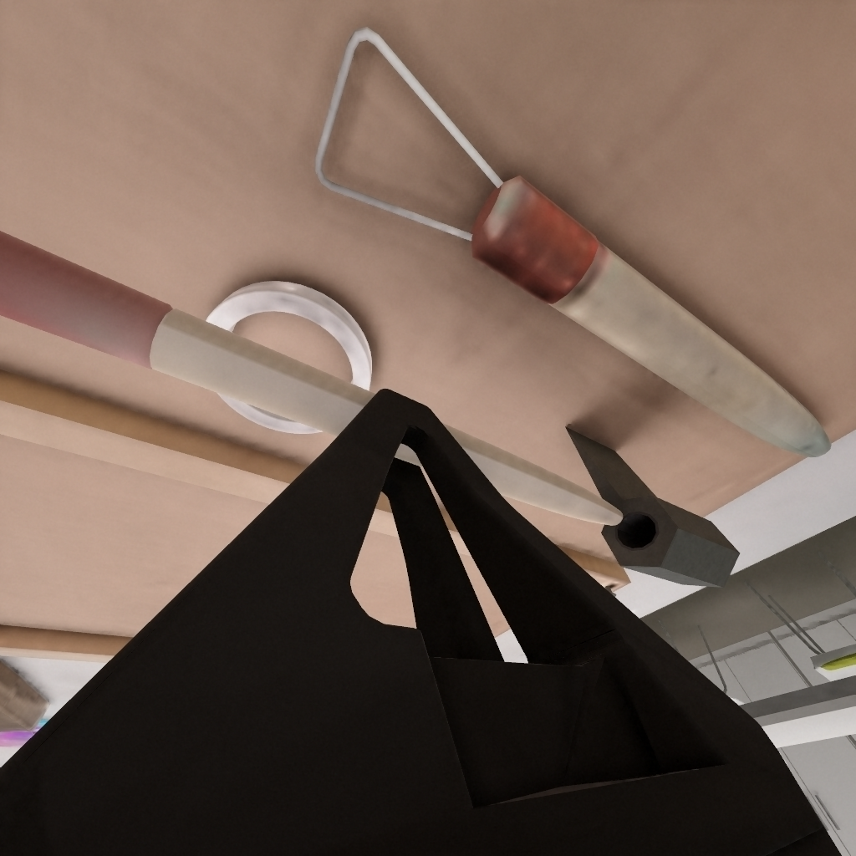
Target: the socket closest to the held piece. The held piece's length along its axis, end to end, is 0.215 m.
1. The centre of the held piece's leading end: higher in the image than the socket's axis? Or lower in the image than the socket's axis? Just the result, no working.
higher

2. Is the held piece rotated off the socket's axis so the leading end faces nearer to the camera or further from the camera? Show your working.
Leading end at (615, 518)
50 mm back along its center line: (524, 482)
If it were straight, that would be at (518, 481)
The difference has a component of 6.0 px nearer to the camera
At about 2.04 px/mm, that's 6.0 / 2.04 = 2.9 mm
Its rear end leans asin(2.9 / 50) = 3° that way, so its leading end points further from the camera
Answer: further

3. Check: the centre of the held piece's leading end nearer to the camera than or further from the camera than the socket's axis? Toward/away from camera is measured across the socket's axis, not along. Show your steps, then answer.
Leading end at (615, 518), socket at (635, 530)
Gap along the axis ≈ 2.9 mm
Pushed straight in, it lands at (620, 519)
Its miss has a component of 18.0 px further from the camera
Scale that way ≈ 2.58 px/mm
Offset = 18.0 / 2.58 = 7.0 mm
Answer: further

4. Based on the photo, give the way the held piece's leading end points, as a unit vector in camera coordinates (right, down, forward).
[0.83, 0.35, 0.43]

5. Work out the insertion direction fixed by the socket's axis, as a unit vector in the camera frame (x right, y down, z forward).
[0.86, 0.34, 0.38]

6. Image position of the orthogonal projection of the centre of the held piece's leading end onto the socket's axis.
(630, 529)
